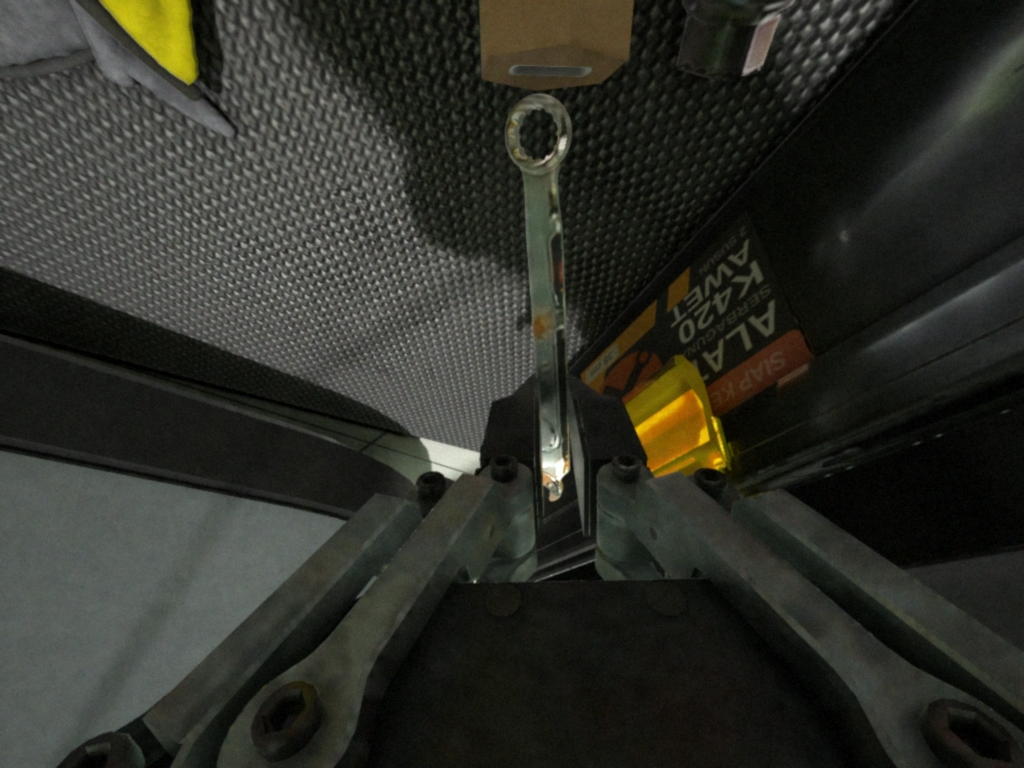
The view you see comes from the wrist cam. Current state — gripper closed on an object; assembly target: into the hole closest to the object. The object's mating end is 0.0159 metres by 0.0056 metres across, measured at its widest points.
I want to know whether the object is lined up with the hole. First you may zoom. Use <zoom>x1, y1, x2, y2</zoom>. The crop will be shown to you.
<zoom>320, 10, 670, 360</zoom>
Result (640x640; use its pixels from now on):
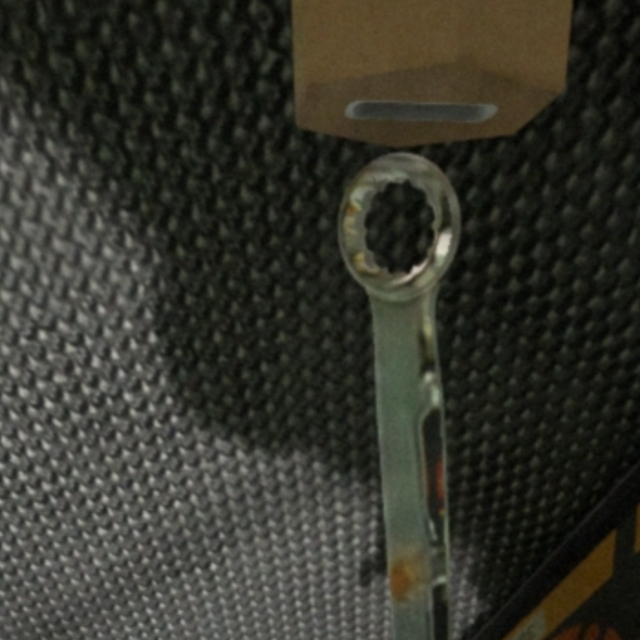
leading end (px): [396, 153]
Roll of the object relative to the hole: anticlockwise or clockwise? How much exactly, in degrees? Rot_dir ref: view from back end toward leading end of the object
anticlockwise, 29°
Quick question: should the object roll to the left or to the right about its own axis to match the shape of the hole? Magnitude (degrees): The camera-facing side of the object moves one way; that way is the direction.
right, 29°
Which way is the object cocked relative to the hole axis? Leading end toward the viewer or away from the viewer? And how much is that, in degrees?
toward, 7°
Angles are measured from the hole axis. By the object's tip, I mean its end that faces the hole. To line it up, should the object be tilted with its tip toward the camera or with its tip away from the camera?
Tilt it 7° with its tip away from the camera.
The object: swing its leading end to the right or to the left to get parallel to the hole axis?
right
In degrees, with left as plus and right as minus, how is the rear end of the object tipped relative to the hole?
-3°
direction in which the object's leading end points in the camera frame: [-0.07, -0.86, -0.51]
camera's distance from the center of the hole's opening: 11.4 cm
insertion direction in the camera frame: [-0.01, -0.92, -0.40]
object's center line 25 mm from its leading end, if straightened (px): [392, 372]
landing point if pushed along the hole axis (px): [396, 113]
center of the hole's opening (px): [420, 111]
